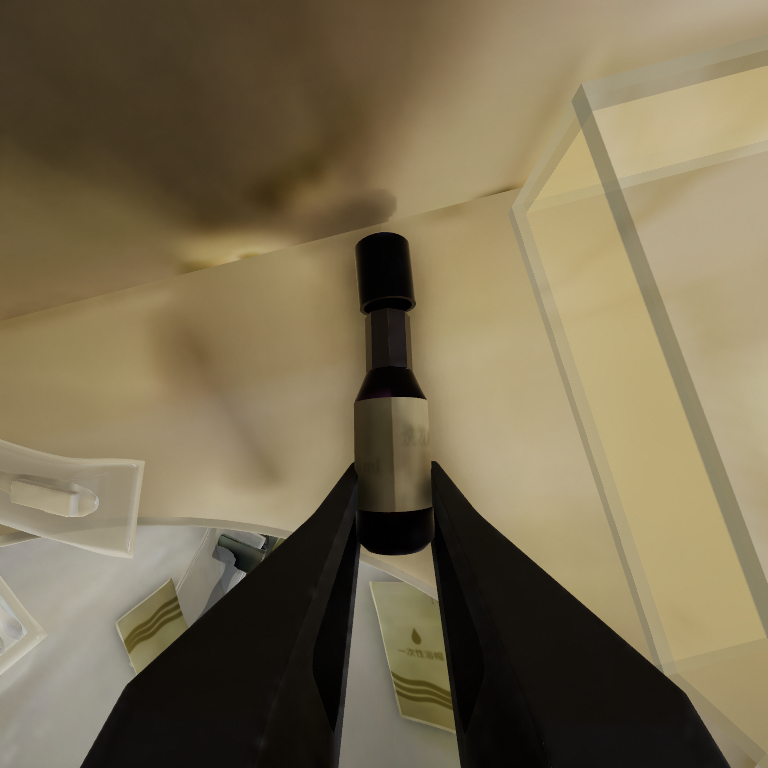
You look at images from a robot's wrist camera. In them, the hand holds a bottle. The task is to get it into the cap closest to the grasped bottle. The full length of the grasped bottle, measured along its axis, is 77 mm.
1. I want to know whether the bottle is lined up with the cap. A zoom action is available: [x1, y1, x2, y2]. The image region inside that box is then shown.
[210, 240, 470, 500]
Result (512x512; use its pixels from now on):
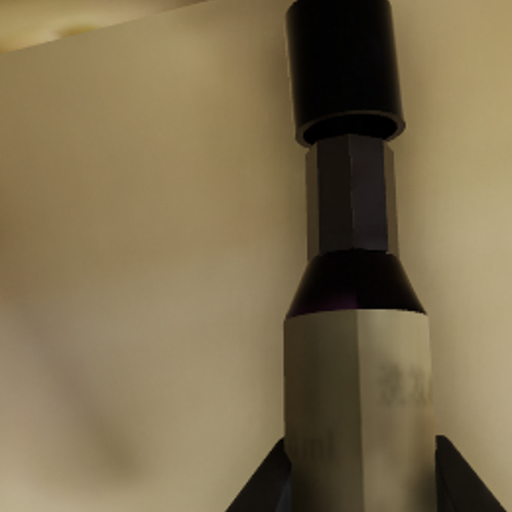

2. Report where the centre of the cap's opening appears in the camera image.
(350, 132)

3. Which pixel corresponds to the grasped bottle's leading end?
(349, 153)

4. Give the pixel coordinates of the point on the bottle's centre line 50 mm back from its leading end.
(359, 426)

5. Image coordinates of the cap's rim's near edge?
(348, 114)

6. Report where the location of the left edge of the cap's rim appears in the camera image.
(302, 138)

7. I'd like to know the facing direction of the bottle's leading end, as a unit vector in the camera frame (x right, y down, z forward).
[-0.03, -0.98, 0.22]

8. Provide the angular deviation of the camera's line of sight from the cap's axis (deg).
69.6°

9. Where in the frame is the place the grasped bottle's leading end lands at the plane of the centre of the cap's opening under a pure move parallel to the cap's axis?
(347, 132)

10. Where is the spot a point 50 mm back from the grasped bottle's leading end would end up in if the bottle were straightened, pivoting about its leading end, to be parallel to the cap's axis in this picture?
(377, 423)

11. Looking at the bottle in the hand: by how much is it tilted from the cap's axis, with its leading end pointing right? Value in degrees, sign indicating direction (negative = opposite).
3.6

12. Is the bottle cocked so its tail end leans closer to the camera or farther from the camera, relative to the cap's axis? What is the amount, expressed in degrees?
closer, 6.1°
